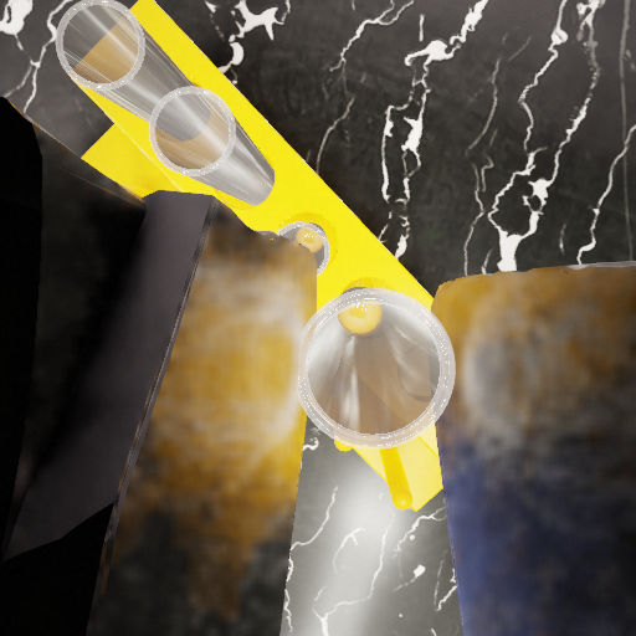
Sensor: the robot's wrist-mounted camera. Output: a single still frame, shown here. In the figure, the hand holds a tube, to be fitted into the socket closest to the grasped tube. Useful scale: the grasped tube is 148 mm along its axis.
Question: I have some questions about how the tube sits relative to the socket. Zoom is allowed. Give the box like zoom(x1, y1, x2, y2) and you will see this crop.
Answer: zoom(240, 210, 420, 390)
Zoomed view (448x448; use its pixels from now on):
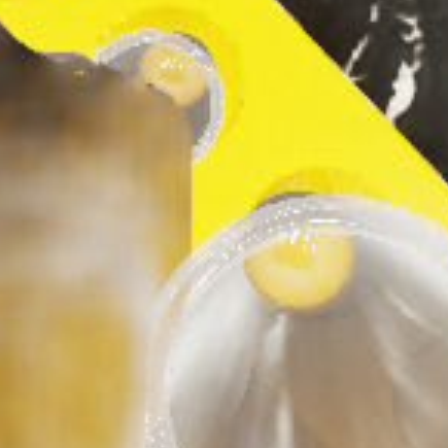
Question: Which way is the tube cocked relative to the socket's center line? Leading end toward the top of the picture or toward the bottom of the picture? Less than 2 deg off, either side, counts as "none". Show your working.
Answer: Leading end at (297, 251)
50 mm back along its center line: (302, 271)
If it were straight, that would be at (323, 316)
The difference has a component of 44.4 px toward the top of the picture
At about 10.42 px/mm, that's 44.4 / 10.42 = 4.3 mm
Its rear end leans asin(4.3 / 50) = 5° that way, so its leading end points toward the bottom of the picture
Answer: Down
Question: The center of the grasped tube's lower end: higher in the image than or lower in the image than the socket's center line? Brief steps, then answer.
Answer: Leading end at (297, 251), socket at (320, 244)
Gap along the axis ≈ 34.5 mm
Pushed straight in, it lands at (285, 222)
Its miss has a component of 21.9 px toward the top of the picture
Scale that way ≈ 6.93 px/mm
Offset = 21.9 / 6.93 = 3.2 mm
Answer: Higher
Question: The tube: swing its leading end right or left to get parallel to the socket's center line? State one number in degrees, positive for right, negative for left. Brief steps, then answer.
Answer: Leading end at (297, 251)
50 mm back along its center line: (302, 271)
If it were straight, that would be at (323, 316)
The difference has a component of 21.3 px left
At about 10.54 px/mm, that's 21.3 / 10.54 = 2.0 mm
Its rear end leans asin(2.0 / 50) = 2° that way, so its leading end points right
Answer: -2
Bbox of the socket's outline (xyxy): [243, 167, 396, 319]
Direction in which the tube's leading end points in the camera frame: [0.05, -0.05, 1.00]
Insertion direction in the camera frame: [0.01, -0.13, 0.99]
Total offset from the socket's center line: 5.9 mm
